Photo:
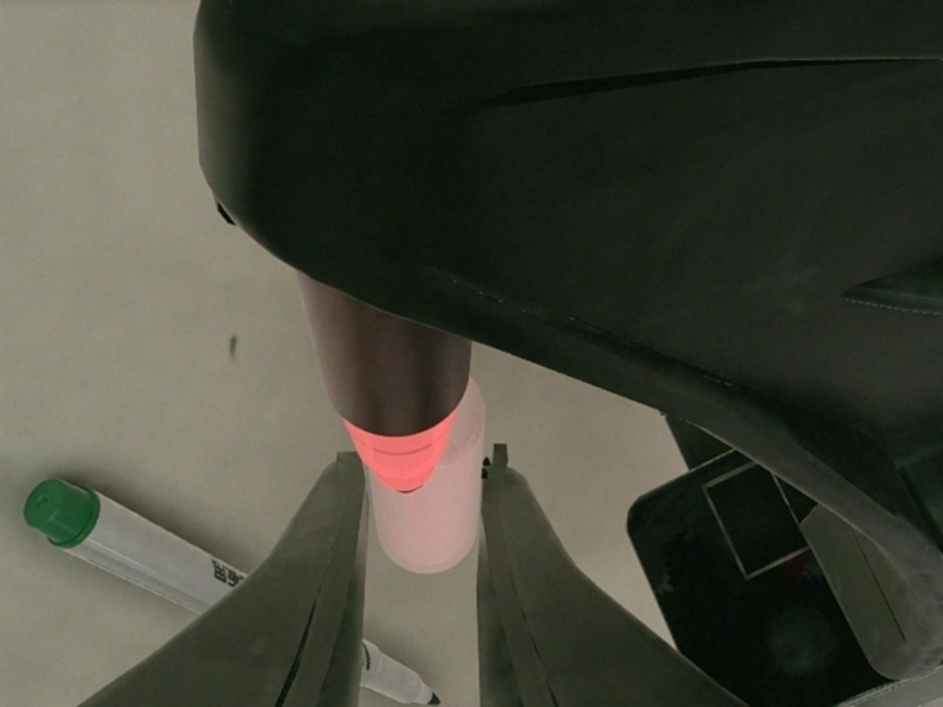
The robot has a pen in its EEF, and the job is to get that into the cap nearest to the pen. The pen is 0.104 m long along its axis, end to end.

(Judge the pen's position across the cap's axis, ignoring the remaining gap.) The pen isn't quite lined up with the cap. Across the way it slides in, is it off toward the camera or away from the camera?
toward
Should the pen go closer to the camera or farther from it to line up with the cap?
Farther
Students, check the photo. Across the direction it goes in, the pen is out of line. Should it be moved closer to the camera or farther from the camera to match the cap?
Farther
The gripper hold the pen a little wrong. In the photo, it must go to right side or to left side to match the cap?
Right side
